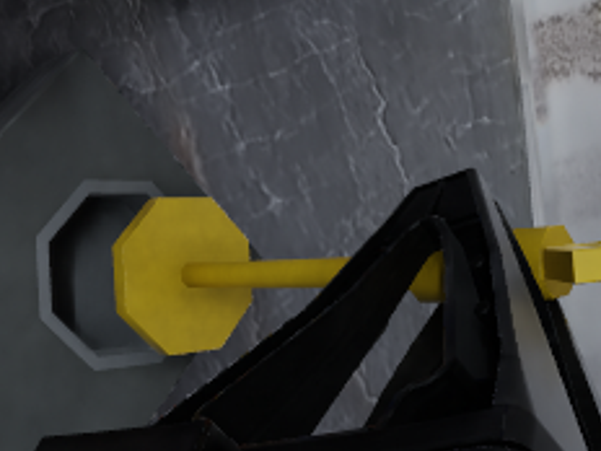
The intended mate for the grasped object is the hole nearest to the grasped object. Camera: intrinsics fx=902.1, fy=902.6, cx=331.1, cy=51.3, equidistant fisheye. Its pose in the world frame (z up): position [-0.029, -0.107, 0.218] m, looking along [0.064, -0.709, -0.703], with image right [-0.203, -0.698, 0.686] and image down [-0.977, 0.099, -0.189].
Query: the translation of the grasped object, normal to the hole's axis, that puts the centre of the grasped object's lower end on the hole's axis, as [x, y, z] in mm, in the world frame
[3.6, 13.1, 0.0]
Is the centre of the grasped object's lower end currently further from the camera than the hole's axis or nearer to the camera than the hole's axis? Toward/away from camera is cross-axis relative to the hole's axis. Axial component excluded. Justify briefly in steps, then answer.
Leading end at [179, 275], hole at [122, 273]
Gap along the axis ≈ 4.5 mm
Pushed straight in, it lands at [169, 275]
Its miss has a component of 46.6 px further from the camera
Scale that way ≈ 3.43 px/mm
Offset = 46.6 / 3.43 = 13.6 mm
Final answer: Further
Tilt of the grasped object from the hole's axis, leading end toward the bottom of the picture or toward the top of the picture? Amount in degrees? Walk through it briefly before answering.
Leading end at [179, 275]
50 mm back along its center line: [319, 273]
If it were straight, that would be at [315, 274]
The difference has a component of 1.9 px toward the top of the picture
At about 4.83 px/mm, that's 1.9 / 4.83 = 0.4 mm
Its tail end leans asin(0.4 / 50) = 0° that way
Final answer: 0 degrees
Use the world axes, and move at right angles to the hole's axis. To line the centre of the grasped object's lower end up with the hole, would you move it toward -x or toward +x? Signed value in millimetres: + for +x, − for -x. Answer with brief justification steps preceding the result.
Move toward the bottom of the picture ≈ -0.1 mm, along [-0.97, 0.26, 0.00]
Move further from the camera ≈ -13.6 mm, along [-0.26, -0.97, 0.00]
x: -0.1 × -0.97 + -13.6 × -0.26 = 3.6 mm
Final answer: 3.6
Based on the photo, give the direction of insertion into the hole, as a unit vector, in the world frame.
[0.00, 0.00, -1.00]
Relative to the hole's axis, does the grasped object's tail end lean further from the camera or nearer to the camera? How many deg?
Further, 1 degree
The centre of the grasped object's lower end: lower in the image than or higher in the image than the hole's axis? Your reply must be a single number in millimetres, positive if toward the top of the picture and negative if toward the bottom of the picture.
-0.1
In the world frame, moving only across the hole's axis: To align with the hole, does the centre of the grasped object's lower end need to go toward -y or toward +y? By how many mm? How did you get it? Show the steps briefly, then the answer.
Move toward the bottom of the picture ≈ -0.1 mm, along [-0.97, 0.26, 0.00]
Move further from the camera ≈ -13.6 mm, along [-0.26, -0.97, 0.00]
y: -0.1 × 0.26 + -13.6 × -0.97 = 13.2 mm
Final answer: +y, 13.2 mm
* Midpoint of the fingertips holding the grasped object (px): [474, 228]
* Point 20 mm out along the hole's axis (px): [167, 274]
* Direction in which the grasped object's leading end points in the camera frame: [-0.70, 0.19, 0.69]
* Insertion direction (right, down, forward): [-0.69, 0.19, 0.70]
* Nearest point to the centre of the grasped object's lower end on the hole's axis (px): [132, 274]
